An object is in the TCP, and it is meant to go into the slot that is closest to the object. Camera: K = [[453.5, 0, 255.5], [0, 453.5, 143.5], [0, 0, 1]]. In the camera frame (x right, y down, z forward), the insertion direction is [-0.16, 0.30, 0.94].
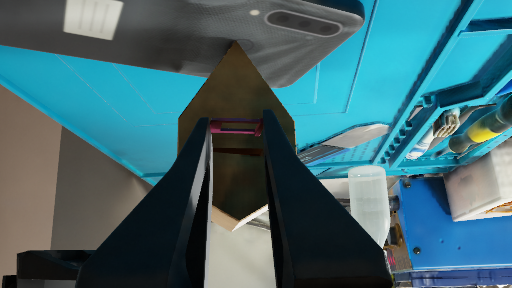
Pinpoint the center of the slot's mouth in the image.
(238, 152)
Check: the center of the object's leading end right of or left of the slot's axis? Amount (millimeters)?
4.0 mm left
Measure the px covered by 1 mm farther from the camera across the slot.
2.5
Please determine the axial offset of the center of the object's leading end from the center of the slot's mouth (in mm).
11.1
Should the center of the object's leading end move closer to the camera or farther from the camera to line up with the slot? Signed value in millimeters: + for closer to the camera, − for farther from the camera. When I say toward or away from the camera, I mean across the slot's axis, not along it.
2.6
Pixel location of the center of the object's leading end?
(234, 133)
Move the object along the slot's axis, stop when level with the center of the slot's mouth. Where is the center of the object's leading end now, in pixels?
(230, 142)
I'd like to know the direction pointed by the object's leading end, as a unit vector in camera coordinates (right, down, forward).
[-0.17, 0.31, 0.94]
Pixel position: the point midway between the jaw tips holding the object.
(236, 124)
